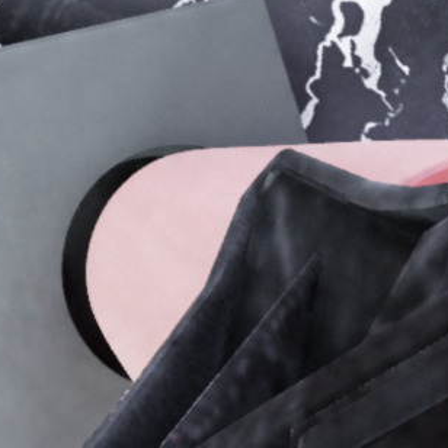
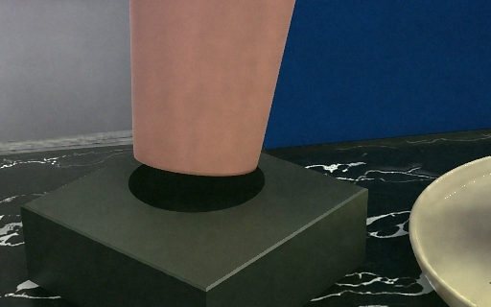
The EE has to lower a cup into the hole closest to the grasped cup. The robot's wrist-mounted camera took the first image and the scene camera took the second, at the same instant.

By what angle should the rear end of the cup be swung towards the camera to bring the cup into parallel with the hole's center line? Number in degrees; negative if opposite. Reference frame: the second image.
13
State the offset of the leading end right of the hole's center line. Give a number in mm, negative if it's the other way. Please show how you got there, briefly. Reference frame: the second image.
Leading end at (195, 161), hole at (196, 180)
Gap along the axis ≈ 9.9 mm
Pushed straight in, it lands at (195, 180)
Its miss has a component of 1.1 px left
Scale that way ≈ 2.03 px/mm
Offset = 1.1 / 2.03 = 0.5 mm
Final answer: -0.5
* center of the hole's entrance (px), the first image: (183, 264)
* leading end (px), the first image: (193, 261)
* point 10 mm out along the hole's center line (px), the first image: (193, 263)
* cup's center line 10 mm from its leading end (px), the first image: (208, 268)
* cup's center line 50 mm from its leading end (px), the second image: (205, 60)
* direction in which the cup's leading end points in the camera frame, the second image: [-0.11, 0.97, 0.21]
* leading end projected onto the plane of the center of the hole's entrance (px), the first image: (184, 262)
